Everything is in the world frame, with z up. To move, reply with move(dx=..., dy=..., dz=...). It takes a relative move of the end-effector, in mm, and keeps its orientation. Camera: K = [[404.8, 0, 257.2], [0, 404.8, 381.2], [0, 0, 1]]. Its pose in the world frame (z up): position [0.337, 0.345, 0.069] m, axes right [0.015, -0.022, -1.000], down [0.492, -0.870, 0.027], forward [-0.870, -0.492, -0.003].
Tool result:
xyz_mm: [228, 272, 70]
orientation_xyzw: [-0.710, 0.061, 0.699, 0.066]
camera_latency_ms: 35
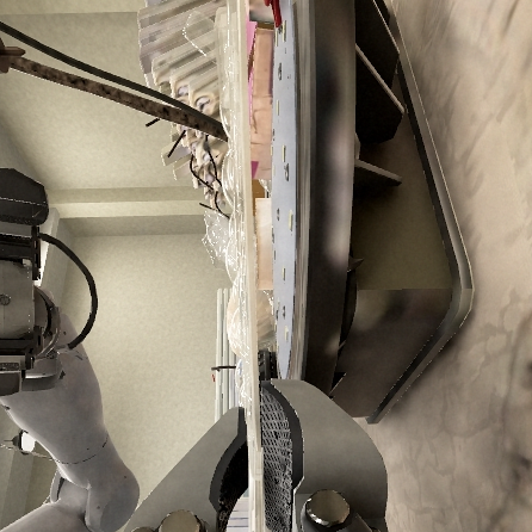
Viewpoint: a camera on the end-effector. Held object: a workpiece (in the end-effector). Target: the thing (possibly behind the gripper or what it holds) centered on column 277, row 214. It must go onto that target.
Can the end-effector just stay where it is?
move(dx=0, dy=0, dz=0)
